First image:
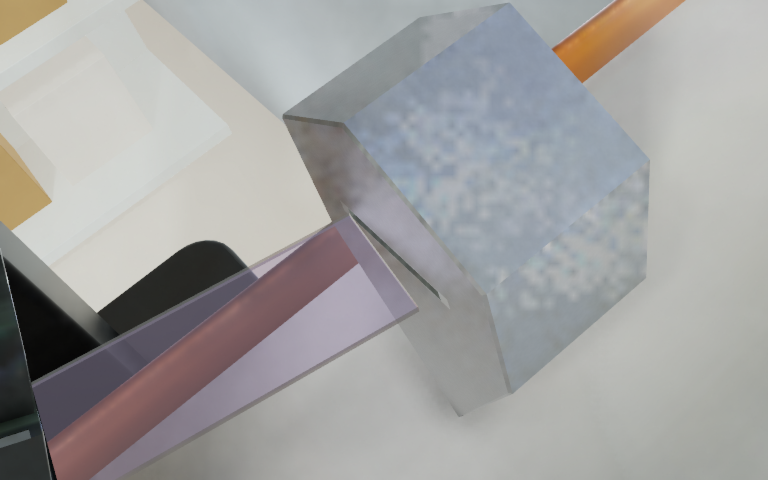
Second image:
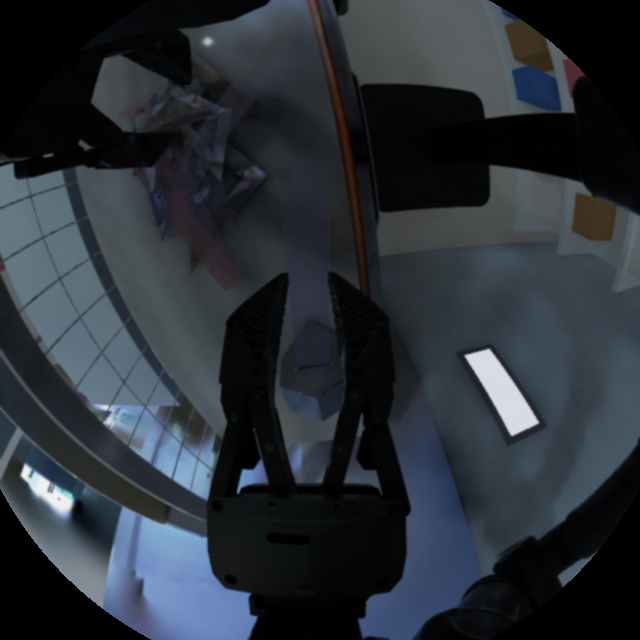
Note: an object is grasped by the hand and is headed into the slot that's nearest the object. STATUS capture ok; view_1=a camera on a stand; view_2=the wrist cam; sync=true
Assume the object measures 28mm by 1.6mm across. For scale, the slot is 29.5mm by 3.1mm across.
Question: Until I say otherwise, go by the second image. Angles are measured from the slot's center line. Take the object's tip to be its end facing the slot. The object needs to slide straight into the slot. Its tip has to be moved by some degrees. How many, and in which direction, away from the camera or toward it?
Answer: 5 degrees, toward the camera.

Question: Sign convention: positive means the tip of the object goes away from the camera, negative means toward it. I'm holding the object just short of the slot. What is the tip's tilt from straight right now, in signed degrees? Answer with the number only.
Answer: 5

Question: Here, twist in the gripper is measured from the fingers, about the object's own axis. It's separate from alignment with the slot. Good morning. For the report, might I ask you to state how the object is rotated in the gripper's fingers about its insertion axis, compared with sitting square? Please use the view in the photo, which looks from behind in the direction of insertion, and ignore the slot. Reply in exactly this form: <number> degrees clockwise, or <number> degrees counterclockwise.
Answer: 3 degrees counterclockwise

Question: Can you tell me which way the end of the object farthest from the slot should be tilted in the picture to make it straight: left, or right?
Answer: Left

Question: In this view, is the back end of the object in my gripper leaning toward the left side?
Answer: No
